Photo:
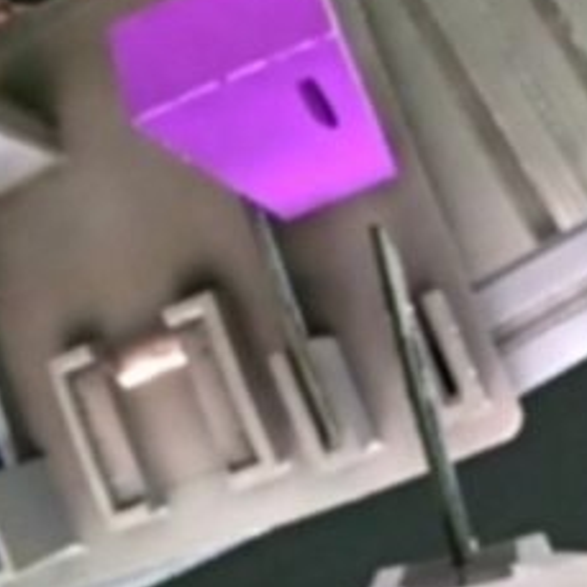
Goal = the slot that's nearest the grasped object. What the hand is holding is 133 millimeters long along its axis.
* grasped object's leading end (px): (384,238)
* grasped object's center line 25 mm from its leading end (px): (415,367)

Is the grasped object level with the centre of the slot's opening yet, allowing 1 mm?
no
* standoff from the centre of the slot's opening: 30.7 mm
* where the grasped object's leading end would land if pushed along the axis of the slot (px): (330,97)
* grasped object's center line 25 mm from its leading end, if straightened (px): (433,361)
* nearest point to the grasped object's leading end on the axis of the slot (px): (371,246)

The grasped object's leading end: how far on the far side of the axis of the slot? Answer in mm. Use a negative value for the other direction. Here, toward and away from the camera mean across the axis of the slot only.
-3.1

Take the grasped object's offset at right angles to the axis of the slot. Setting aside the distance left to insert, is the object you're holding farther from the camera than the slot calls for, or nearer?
Nearer

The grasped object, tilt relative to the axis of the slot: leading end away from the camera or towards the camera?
away

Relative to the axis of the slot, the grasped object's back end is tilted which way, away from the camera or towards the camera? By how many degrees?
2 degrees towards

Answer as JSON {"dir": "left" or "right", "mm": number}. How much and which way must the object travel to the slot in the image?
{"dir": "left", "mm": 2.9}

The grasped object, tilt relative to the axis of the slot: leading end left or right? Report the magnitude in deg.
8 degrees right
